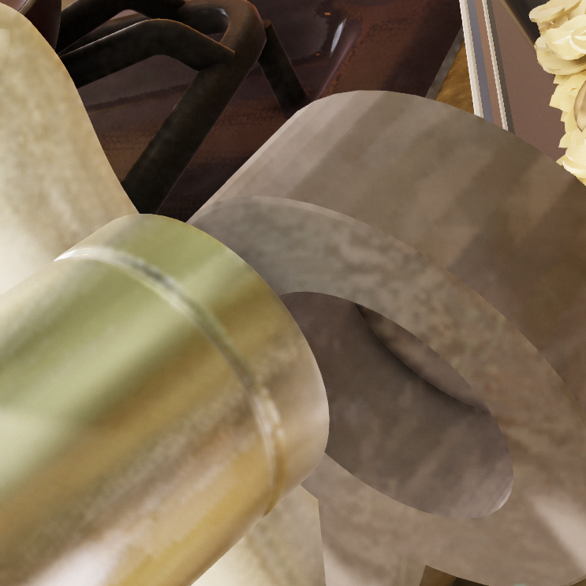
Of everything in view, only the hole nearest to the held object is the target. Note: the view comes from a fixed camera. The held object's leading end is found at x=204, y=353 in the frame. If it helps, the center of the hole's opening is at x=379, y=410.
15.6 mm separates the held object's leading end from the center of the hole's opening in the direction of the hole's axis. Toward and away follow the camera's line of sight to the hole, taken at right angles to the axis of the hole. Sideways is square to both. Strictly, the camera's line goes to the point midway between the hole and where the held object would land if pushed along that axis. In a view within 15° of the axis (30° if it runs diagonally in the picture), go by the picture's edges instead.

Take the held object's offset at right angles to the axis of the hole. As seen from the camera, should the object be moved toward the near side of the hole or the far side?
far
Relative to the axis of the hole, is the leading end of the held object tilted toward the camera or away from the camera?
away
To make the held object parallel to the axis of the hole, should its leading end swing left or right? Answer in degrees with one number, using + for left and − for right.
7
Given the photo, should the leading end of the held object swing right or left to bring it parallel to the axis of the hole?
left
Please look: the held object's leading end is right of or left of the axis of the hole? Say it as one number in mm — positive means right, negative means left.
-29.1
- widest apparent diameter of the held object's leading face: 321 px
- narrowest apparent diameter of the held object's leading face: 177 px
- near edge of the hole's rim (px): x=438, y=353
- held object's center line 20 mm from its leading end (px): x=121, y=419
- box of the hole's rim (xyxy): [254, 291, 513, 518]
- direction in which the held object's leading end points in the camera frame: [0.58, -0.51, 0.64]
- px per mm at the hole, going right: 5.7
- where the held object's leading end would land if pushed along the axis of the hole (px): x=259, y=293
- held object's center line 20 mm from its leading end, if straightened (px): x=128, y=436
